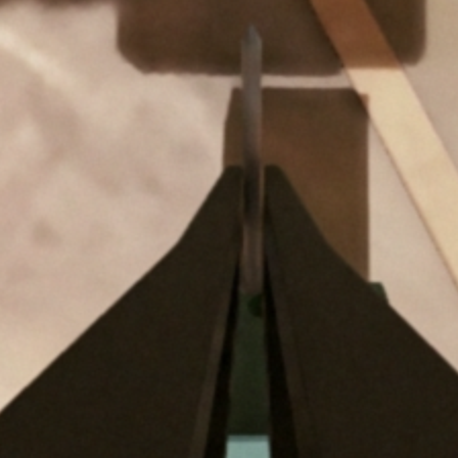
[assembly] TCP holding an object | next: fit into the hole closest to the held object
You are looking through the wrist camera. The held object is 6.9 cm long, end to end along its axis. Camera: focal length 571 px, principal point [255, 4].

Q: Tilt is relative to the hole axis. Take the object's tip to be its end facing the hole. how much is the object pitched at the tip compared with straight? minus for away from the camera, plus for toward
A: -19°
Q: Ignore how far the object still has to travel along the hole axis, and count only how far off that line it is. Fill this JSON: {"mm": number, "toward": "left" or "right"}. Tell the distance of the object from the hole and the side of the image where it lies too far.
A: {"mm": 2.7, "toward": "left"}
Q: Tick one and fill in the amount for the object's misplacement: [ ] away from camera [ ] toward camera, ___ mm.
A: Toward camera, 5.7 mm
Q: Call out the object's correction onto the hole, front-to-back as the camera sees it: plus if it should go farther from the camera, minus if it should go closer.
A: +5.7 mm
